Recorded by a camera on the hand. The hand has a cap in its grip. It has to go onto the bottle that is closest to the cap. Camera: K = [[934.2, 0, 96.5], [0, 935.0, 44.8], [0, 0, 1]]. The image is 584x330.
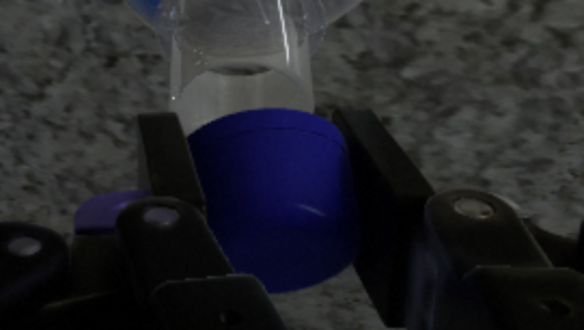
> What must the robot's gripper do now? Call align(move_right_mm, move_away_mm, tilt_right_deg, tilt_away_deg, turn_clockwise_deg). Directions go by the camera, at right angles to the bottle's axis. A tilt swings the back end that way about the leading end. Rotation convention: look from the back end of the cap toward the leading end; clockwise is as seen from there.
align(-2.8, -4.9, -6, -7, 0)
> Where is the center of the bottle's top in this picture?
(240, 107)
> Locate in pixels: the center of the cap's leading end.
(258, 157)
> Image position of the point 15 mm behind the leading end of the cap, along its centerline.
(271, 235)
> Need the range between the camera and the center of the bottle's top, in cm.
16.7 cm
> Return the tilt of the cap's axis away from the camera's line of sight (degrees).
58 deg
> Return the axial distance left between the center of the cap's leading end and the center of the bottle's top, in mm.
7.2 mm
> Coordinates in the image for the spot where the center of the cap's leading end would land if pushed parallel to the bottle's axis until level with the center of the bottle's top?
(257, 126)
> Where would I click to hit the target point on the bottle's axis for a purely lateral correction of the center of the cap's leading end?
(241, 139)
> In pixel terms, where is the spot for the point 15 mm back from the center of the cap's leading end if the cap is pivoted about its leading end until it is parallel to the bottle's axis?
(261, 229)
